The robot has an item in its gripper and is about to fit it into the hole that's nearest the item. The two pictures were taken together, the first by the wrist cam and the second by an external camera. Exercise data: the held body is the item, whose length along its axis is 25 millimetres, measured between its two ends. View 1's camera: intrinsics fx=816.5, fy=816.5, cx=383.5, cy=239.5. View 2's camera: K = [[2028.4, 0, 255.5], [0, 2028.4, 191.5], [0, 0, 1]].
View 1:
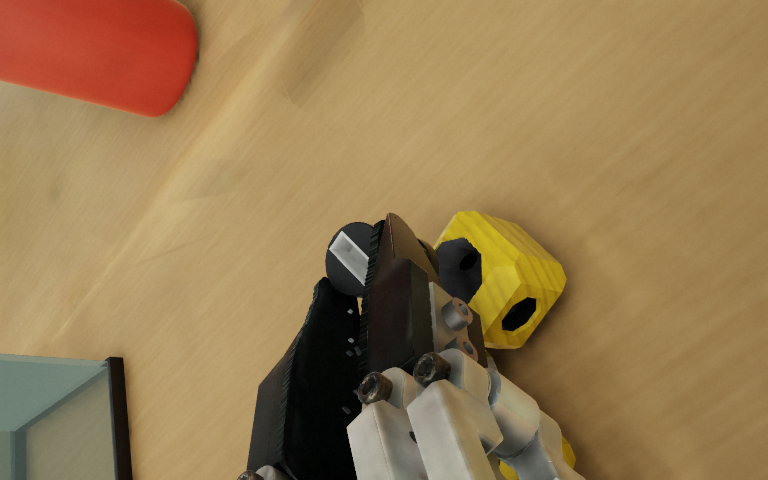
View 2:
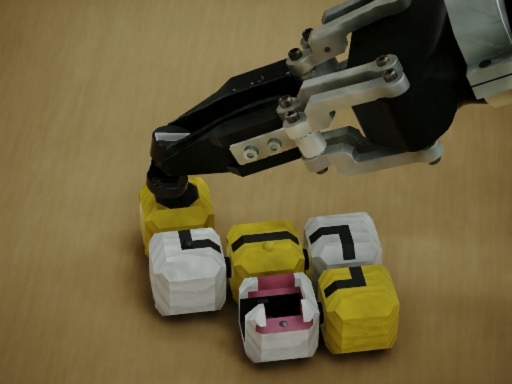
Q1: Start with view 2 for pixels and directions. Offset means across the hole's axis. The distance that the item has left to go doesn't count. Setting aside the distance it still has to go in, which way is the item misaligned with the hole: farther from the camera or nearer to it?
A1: Nearer

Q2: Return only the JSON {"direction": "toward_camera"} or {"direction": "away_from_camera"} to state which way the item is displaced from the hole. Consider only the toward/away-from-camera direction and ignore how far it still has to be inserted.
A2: {"direction": "toward_camera"}

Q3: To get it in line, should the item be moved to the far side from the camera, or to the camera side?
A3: To the far side from the camera, 4.9 mm.

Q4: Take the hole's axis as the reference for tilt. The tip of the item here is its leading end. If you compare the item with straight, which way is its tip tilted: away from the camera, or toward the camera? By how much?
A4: Toward the camera, 6 degrees

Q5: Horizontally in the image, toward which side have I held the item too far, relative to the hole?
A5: The left.

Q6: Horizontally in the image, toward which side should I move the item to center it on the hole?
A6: The right.

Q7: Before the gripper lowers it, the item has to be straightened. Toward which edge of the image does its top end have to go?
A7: Left
